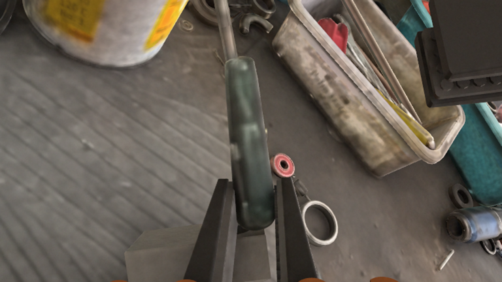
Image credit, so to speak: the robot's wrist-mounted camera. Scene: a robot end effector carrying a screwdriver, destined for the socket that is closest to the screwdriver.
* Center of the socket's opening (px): [225, 231]

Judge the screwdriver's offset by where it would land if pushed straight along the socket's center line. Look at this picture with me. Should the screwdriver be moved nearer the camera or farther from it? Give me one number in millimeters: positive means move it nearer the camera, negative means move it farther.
-8 mm
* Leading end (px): [257, 228]

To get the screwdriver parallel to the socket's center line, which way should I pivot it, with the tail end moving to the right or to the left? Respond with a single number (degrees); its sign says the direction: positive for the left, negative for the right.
-1

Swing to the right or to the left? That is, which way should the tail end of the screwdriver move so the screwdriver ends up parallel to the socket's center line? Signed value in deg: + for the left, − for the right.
-1
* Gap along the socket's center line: 2 mm
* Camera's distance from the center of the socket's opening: 20.1 cm

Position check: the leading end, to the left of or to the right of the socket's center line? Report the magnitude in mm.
14 mm right

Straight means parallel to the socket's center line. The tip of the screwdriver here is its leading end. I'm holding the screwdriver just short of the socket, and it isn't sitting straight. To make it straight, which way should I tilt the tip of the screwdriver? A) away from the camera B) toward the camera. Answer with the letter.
B

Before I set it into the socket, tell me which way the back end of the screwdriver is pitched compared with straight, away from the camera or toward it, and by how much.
Toward the camera by 20°
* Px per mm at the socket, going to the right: 2.2
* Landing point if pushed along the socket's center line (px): [258, 231]
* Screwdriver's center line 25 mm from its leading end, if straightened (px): [250, 170]
